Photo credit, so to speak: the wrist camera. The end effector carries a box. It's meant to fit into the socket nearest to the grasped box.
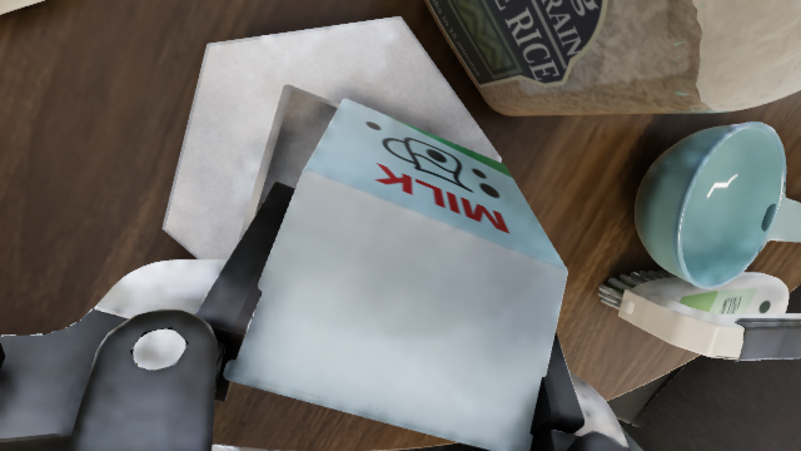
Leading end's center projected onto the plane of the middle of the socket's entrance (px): (387, 192)
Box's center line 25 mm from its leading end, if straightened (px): (412, 220)
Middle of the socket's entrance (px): (342, 191)
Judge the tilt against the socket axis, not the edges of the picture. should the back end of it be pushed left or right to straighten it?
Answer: right
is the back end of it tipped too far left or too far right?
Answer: left
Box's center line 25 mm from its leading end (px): (393, 244)
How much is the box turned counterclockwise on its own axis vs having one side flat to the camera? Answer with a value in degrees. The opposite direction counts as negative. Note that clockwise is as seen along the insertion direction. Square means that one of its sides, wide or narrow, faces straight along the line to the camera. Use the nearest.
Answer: -20
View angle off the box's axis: 27°
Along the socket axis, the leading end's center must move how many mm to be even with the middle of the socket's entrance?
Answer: Can't tell exactly when looking along the axis: probably 6 to 21 mm. A look from the side would help.
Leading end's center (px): (395, 201)
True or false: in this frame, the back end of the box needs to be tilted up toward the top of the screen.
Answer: True
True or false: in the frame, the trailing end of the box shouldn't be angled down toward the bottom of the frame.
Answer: True
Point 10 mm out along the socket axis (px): (344, 197)
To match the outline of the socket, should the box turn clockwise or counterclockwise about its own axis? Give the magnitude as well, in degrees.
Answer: 1° counterclockwise
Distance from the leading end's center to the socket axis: 16.1 mm
